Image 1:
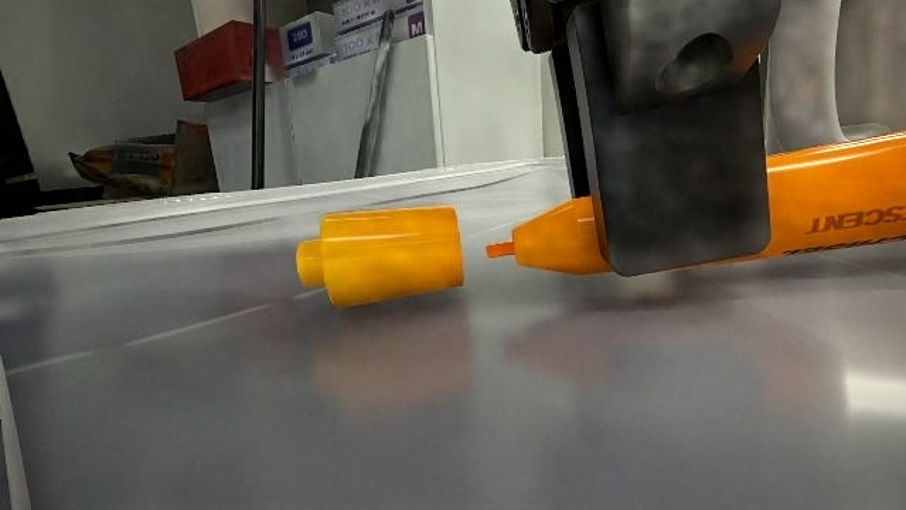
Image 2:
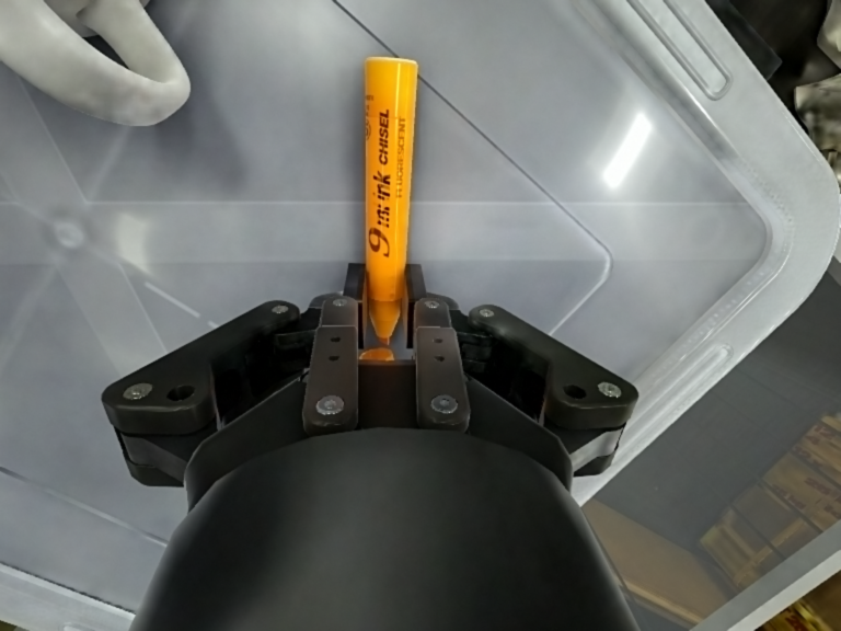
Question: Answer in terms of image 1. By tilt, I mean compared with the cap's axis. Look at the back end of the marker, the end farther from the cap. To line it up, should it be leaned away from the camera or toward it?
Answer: Away
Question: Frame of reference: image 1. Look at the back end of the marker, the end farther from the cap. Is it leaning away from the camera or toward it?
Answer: Toward it
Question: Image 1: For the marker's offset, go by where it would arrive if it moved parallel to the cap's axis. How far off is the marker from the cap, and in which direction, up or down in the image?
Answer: 1.8 mm down
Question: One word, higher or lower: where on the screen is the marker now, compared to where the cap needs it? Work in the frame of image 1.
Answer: lower
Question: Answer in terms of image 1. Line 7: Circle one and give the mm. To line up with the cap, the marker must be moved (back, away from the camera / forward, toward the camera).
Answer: Back, away from the camera, 5.1 mm
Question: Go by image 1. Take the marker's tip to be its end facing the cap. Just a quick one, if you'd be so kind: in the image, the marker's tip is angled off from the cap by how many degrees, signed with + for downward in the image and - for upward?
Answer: +2°
